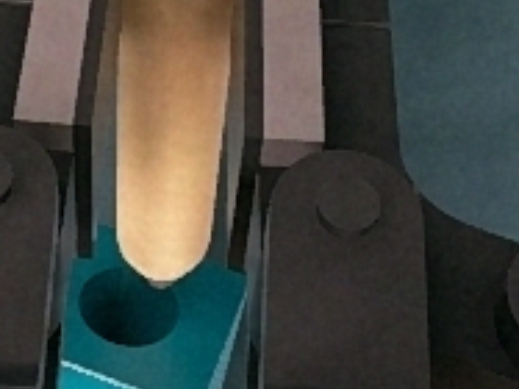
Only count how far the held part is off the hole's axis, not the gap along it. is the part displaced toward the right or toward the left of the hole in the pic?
toward the right
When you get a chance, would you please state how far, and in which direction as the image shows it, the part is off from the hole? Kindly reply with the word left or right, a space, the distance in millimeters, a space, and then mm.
right 3.6 mm
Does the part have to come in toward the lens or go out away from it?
in
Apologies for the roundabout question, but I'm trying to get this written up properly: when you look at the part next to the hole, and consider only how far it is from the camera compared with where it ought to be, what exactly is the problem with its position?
It's too far from the camera
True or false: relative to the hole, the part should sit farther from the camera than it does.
False
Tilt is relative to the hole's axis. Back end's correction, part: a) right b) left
a
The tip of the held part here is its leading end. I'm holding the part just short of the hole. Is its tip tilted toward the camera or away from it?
Away from the camera.
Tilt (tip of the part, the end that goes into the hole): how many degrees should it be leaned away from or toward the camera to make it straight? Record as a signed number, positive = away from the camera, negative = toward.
-14.3°
